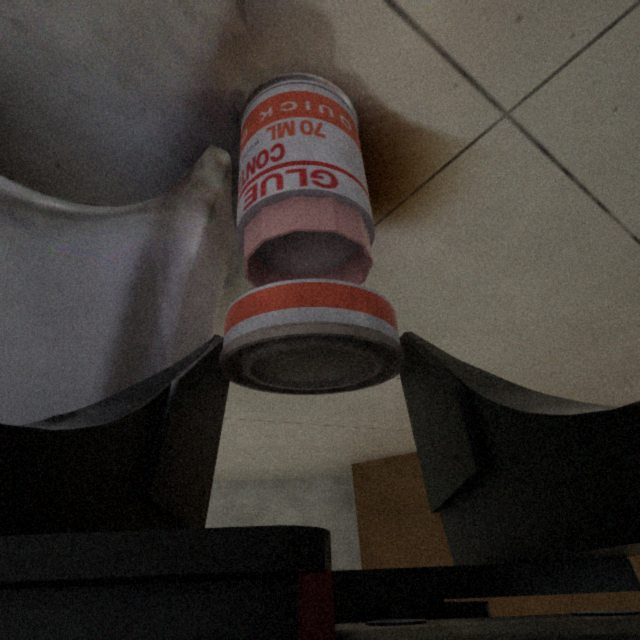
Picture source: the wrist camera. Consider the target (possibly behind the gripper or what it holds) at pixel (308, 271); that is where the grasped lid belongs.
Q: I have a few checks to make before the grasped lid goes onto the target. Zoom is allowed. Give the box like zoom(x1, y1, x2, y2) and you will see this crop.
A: zoom(140, 90, 450, 400)
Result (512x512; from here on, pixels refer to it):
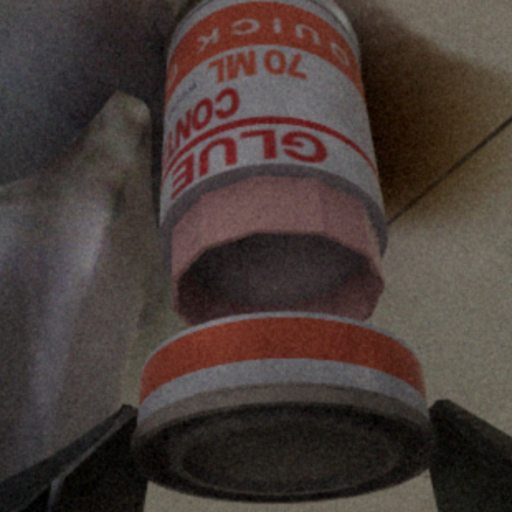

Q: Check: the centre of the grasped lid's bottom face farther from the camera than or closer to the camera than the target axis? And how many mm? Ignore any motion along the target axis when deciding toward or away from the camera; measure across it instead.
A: Closer, 11 mm

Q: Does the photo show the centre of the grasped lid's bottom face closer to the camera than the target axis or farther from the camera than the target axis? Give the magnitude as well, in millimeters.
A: Closer, 11 mm

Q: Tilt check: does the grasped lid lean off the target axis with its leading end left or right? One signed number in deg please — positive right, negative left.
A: 2

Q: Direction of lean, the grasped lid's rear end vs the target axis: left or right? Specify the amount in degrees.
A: Left, 2°

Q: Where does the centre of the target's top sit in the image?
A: (278, 299)

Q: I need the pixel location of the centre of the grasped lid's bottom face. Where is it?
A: (283, 386)

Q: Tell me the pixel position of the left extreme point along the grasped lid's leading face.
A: (144, 391)

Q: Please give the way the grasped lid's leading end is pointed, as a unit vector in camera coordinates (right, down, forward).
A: [-0.04, -0.90, 0.44]

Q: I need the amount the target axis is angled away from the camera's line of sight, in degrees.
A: 56°

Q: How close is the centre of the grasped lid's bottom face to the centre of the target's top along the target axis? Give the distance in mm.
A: 34 mm

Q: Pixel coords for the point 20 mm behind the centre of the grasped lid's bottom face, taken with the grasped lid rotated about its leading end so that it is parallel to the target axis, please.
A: (288, 463)

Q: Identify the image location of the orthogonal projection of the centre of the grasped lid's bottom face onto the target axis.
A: (285, 405)

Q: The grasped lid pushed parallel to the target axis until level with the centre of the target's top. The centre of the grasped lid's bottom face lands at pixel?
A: (276, 275)
